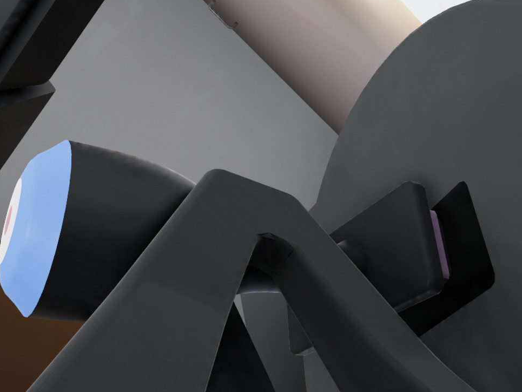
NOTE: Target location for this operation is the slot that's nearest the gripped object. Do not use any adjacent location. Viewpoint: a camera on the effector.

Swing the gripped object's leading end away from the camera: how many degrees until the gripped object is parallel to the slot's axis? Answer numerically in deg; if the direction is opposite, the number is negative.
-9
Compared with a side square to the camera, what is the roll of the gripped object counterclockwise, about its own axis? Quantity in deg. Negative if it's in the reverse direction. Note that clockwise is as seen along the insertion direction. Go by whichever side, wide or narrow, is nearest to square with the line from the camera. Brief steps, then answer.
Across its leading end, its midline runs from [377, 248] to [387, 314]
Square to the camera, that would run from [387, 246] to [377, 315]
So it's rolled about 26° counterclockwise
=> 26
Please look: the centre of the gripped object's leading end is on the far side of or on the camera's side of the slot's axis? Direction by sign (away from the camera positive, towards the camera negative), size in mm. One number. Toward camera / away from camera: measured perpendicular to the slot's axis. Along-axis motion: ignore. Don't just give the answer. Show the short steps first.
Leading end at [382, 280], slot at [413, 281]
Gap along the axis ≈ 5.0 mm
Pushed straight in, it lands at [405, 282]
Its miss has a component of 8.2 px away from the camera
Scale that way ≈ 3.06 px/mm
Offset = 8.2 / 3.06 = 2.7 mm
=> 2.7
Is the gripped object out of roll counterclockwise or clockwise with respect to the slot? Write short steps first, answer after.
Across its leading end, its midline runs from [377, 248] to [387, 314]
Matched to the slot, that would run from [375, 249] to [389, 312]
So it's rolled about 5° clockwise
=> Clockwise
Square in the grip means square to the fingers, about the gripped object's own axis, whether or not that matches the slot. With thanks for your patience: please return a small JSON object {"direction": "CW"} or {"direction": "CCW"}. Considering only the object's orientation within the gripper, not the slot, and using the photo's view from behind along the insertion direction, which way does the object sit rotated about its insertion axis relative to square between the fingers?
{"direction": "CW"}
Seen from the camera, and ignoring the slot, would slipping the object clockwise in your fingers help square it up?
No
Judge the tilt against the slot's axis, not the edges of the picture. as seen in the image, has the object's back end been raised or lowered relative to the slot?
it's been raised.
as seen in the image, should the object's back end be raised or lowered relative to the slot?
it should be lowered.
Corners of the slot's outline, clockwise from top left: [356, 281], [464, 177], [497, 282], [370, 370]
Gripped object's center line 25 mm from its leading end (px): [260, 260]
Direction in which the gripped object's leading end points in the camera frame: [0.81, 0.21, 0.55]
